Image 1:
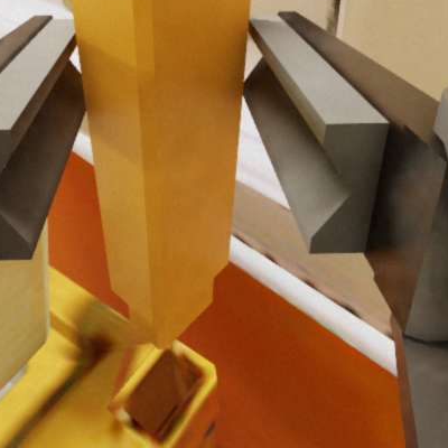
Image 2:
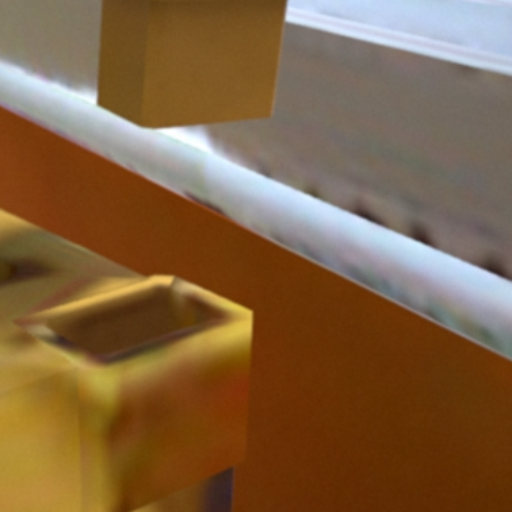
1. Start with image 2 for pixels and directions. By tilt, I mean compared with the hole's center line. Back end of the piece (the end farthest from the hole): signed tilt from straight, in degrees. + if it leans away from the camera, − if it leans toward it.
-2°
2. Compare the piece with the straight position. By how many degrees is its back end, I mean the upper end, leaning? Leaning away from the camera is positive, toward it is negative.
-2°
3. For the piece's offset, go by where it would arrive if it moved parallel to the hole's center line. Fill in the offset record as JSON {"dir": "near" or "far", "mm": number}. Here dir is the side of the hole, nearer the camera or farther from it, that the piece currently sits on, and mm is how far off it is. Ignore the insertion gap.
{"dir": "far", "mm": 7.1}
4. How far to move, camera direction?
7.1 mm toward the camera.
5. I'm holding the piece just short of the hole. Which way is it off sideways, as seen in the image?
Right.
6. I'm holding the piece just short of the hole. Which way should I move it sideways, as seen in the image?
Left.
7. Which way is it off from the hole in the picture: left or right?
Right
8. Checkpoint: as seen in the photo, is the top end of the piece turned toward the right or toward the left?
right
